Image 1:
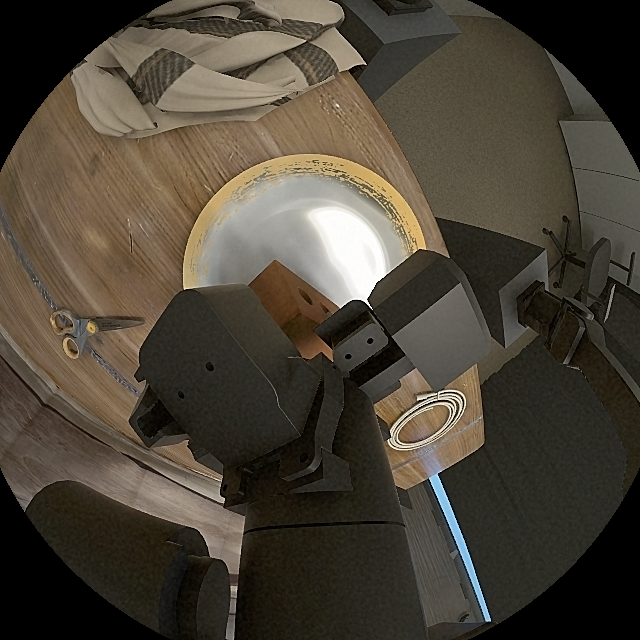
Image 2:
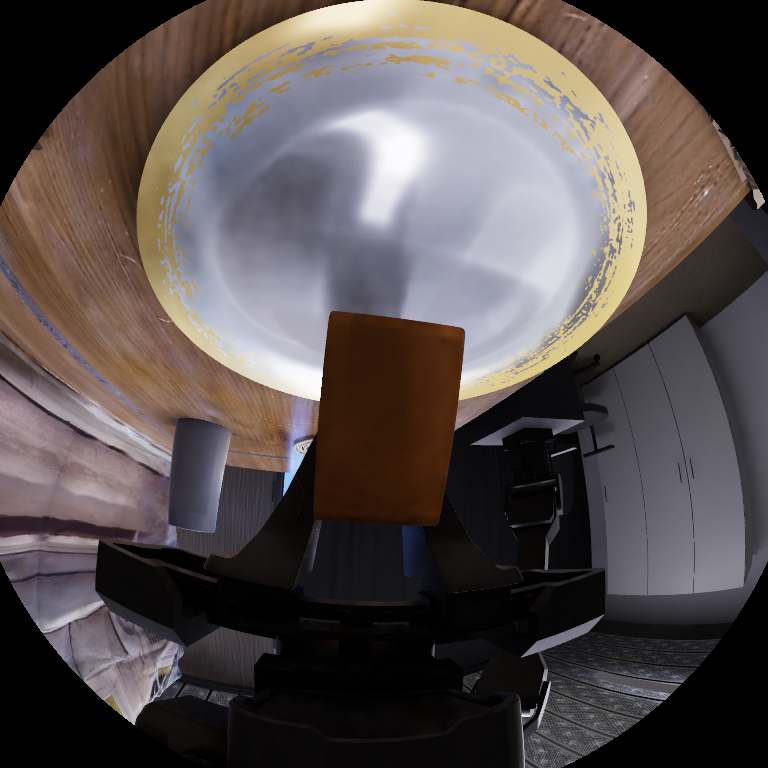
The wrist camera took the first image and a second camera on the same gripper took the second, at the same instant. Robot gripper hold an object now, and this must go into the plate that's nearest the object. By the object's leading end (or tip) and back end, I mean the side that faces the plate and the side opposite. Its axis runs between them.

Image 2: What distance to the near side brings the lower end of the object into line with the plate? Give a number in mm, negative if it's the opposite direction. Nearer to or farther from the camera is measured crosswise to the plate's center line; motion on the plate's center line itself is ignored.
-12
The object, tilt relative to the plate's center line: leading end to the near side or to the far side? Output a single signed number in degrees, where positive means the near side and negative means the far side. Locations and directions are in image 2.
+28
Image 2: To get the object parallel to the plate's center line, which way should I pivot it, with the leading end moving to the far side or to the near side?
far side
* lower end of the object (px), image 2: [381, 338]
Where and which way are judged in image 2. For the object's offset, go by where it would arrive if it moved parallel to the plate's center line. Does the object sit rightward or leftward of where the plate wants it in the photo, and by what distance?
Leftward, 7 mm
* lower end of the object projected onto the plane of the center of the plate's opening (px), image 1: [296, 288]
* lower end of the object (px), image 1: [297, 298]
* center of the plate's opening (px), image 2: [396, 309]
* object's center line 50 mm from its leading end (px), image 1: [320, 344]
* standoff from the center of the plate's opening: 26 mm
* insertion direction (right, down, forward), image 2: [-0.01, -0.90, 0.44]
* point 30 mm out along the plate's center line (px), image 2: [398, 361]
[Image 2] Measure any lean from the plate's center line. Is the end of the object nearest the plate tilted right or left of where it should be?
right
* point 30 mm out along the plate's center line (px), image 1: [314, 301]
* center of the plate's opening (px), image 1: [310, 289]
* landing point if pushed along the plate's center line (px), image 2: [381, 292]
